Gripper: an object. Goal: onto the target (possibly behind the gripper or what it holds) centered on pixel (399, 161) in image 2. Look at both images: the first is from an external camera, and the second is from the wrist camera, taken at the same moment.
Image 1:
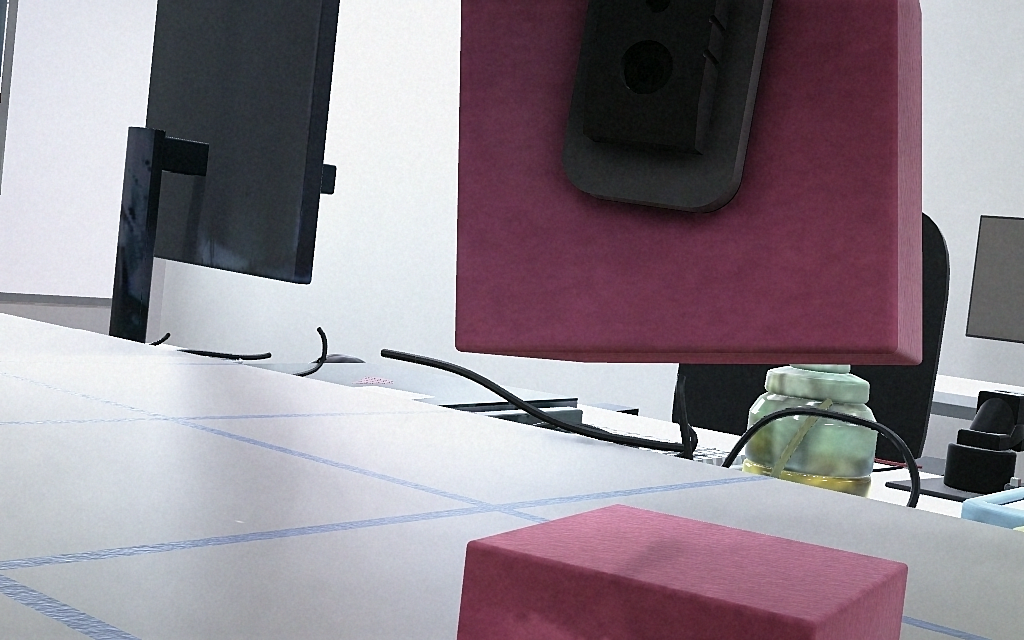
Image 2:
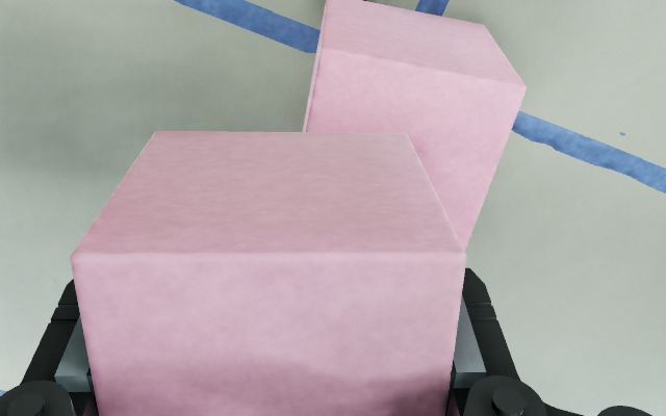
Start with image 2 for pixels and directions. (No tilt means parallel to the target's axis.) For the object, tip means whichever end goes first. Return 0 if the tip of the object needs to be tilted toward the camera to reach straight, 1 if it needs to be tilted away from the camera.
0
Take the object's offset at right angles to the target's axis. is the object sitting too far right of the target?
no
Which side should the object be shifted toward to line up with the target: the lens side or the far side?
the lens side
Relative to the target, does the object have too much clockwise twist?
No.
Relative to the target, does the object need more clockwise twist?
Yes.
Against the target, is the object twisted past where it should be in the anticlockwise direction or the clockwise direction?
anticlockwise
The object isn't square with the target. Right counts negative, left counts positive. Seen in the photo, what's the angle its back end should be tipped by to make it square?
4°
